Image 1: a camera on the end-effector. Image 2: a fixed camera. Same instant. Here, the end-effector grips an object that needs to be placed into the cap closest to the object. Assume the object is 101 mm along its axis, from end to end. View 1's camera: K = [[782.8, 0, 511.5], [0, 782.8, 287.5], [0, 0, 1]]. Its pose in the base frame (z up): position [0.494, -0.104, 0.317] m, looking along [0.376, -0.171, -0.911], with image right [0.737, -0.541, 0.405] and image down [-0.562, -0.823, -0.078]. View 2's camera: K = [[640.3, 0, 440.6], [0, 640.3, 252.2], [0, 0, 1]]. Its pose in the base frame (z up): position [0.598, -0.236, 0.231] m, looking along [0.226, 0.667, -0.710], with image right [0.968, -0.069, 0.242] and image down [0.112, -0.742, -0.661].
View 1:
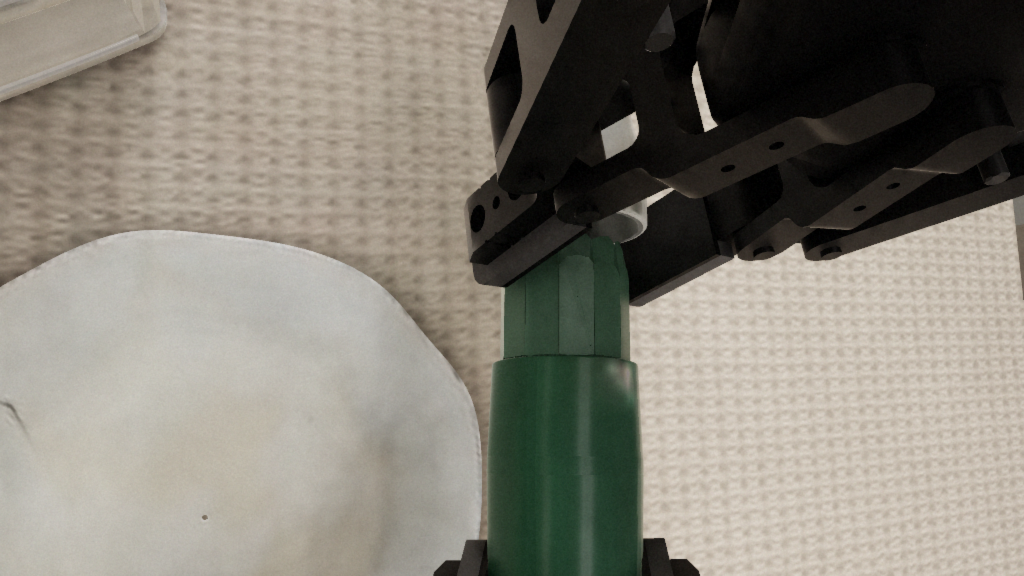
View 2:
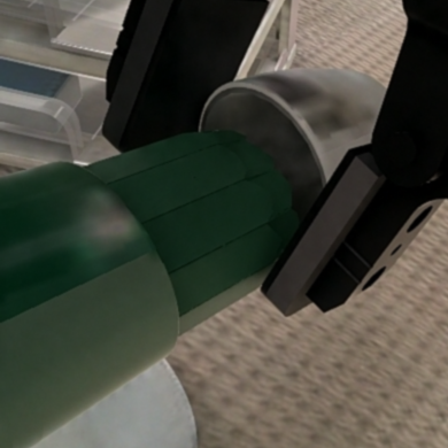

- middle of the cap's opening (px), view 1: [571, 229]
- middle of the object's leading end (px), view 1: [564, 246]
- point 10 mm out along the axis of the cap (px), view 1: [571, 266]
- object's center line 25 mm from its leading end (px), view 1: [564, 340]
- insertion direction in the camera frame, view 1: [0.01, -0.98, 0.22]
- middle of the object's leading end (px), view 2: [247, 200]
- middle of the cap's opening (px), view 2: [261, 176]
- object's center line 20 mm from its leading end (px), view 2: [163, 238]
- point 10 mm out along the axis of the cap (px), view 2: [223, 193]
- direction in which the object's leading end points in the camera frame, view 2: [0.54, -0.41, 0.73]
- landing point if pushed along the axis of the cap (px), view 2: [259, 194]
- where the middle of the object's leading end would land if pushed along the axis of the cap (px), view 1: [564, 233]
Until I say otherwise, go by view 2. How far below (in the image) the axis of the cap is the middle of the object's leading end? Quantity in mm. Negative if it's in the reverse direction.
3
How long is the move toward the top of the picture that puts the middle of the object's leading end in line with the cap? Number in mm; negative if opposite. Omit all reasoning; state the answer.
3
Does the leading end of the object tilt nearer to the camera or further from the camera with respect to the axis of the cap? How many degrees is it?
0 degrees
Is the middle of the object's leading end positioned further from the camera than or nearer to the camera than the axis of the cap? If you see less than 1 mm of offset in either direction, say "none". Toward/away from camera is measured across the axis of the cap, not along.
further
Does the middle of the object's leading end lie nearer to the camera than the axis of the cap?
no
